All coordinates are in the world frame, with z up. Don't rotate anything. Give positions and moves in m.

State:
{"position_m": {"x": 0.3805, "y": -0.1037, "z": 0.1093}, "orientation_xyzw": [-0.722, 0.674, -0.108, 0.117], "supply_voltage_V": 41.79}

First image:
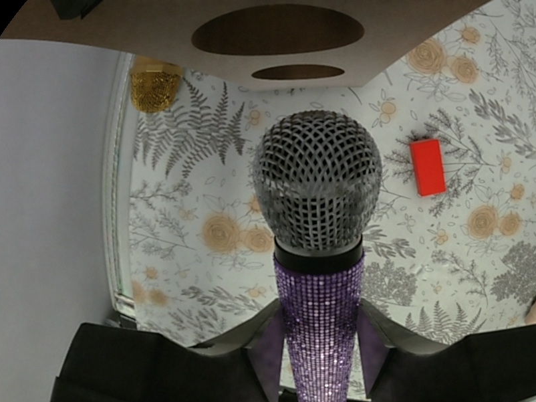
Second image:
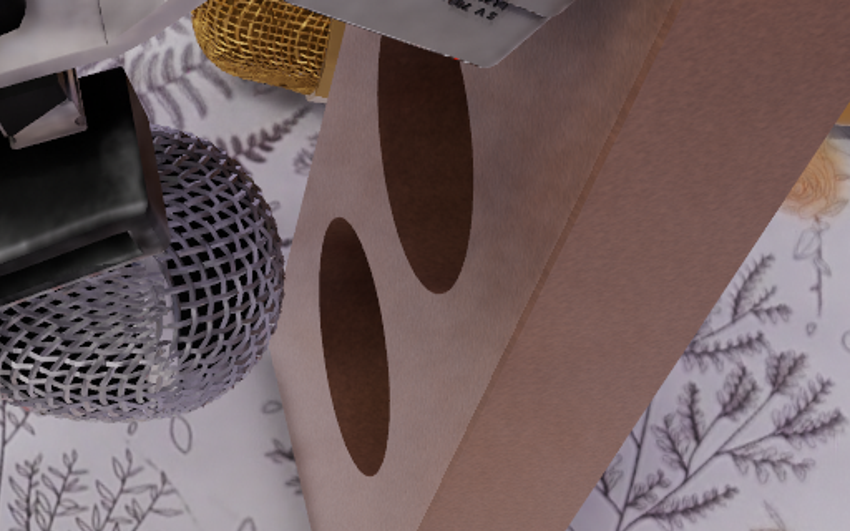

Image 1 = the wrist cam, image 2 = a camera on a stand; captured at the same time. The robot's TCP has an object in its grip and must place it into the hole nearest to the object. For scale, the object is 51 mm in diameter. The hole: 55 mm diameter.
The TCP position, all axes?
{"x": 0.3805, "y": -0.1037, "z": 0.1093}
